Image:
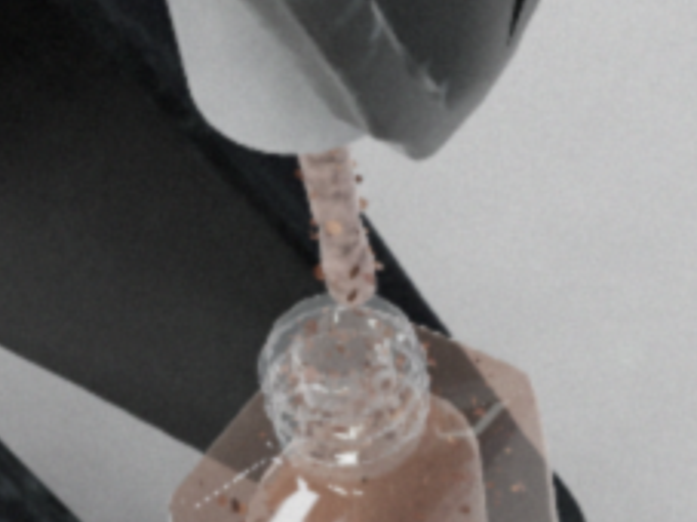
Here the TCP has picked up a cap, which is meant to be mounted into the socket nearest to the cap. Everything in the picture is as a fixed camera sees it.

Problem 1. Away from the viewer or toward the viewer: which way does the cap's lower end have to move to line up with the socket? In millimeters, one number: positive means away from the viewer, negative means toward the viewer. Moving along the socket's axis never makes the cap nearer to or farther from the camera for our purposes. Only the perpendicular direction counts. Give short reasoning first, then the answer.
Leading end at (357, 288), socket at (339, 341)
Gap along the axis ≈ 10.7 mm
Pushed straight in, it lands at (371, 391)
Its miss has a component of 54.6 px toward the viewer
Scale that way ≈ 10.46 px/mm
Offset = 54.6 / 10.46 = 5.2 mm
Answer: 5.2

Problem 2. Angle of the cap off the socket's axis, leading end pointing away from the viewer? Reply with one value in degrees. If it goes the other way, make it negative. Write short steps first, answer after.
Leading end at (357, 288)
20 mm back along its center line: (320, 108)
If it were straight, that would be at (328, 74)
The difference has a component of 29.6 px toward the viewer
At about 10.75 px/mm, that's 29.6 / 10.75 = 2.8 mm
Its back end leans asin(2.8 / 20) = 8° that way, so its leading end points away from the viewer
Answer: 8

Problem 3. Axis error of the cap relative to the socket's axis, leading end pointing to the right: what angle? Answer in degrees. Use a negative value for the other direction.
2
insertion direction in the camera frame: [0.04, 0.71, 0.70]
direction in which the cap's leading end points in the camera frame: [0.06, 0.60, 0.80]
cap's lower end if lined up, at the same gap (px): (324, 237)
